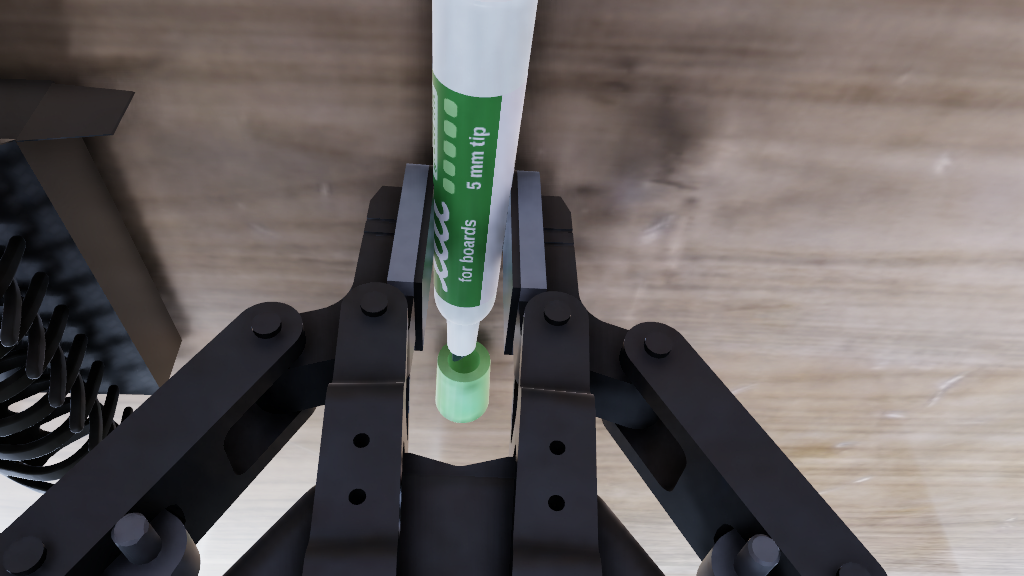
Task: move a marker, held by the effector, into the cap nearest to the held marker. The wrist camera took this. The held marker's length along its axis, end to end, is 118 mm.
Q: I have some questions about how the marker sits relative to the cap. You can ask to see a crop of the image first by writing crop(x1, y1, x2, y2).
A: crop(370, 280, 510, 420)
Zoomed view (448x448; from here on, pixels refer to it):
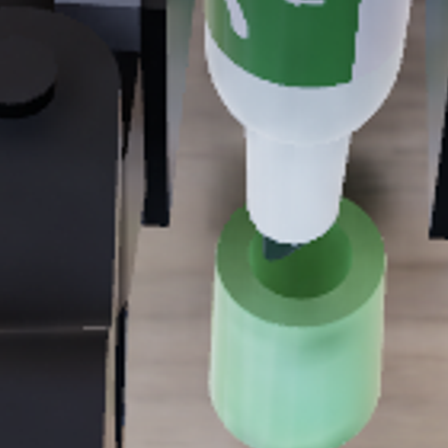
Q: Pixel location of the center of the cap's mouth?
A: (300, 255)
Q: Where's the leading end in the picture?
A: (281, 253)
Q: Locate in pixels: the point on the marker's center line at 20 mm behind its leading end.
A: (289, 122)
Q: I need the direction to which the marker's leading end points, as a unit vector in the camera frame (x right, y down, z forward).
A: [-0.09, 0.62, 0.78]
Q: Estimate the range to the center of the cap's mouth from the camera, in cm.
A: 22.1 cm
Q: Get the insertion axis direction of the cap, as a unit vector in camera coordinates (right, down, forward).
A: [-0.07, 0.63, 0.77]
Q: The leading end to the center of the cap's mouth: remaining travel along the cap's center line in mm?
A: 3.0 mm
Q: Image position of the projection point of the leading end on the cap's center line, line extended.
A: (301, 237)
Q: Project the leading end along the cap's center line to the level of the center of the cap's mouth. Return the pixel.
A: (280, 271)
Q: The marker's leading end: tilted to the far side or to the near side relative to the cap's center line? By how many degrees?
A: 0°
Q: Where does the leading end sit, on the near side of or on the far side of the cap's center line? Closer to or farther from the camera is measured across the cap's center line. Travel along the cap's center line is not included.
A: near side
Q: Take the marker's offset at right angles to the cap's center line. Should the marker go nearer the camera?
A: No
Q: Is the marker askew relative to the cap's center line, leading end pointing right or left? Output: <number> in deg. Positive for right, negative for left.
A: -1
